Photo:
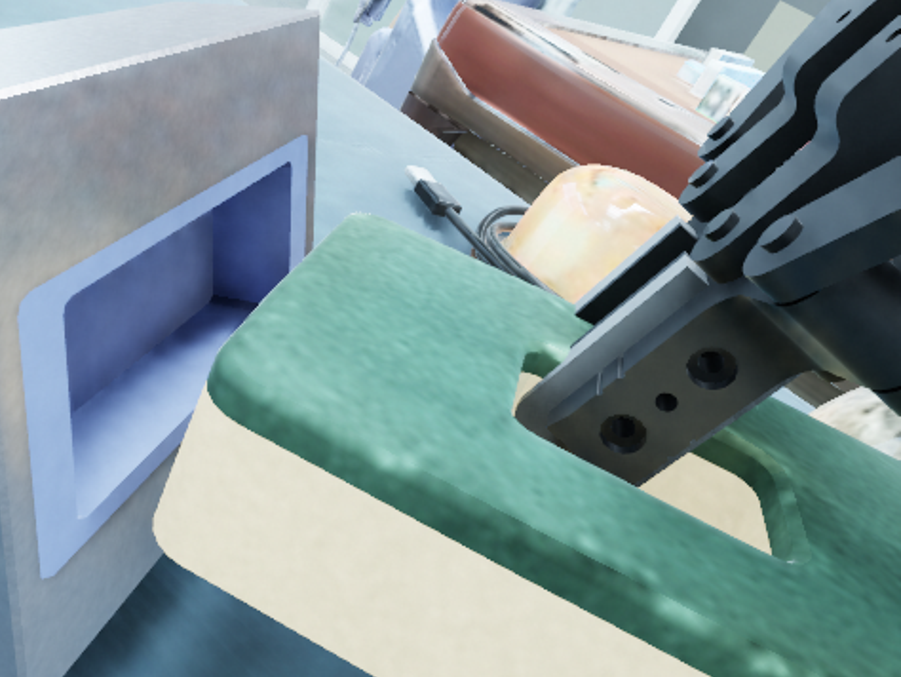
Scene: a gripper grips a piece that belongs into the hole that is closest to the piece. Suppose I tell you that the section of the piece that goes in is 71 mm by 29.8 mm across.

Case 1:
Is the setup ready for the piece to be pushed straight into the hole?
No. Tilt the piece's rear end 15 degrees toward the top of the picture and 11 degrees to the near side, pivoting on its leading end. Shift the piece 3.1 mm toward the top of the picture and 1.6 mm to the near side. Then guide it straight in.
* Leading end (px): x=263, y=340
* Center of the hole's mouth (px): x=204, y=309
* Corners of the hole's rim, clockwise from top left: x=61, y=301, x=292, y=159, x=288, y=313, x=78, y=525
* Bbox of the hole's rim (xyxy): [61, 159, 292, 525]
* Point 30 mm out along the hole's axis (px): x=384, y=343
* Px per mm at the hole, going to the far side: 2.6
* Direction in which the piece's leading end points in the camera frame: [-0.89, -0.43, 0.18]
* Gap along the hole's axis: 10.4 mm
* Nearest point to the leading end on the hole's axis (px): x=264, y=320
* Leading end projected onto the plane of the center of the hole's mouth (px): x=204, y=328
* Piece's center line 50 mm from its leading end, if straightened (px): x=593, y=406
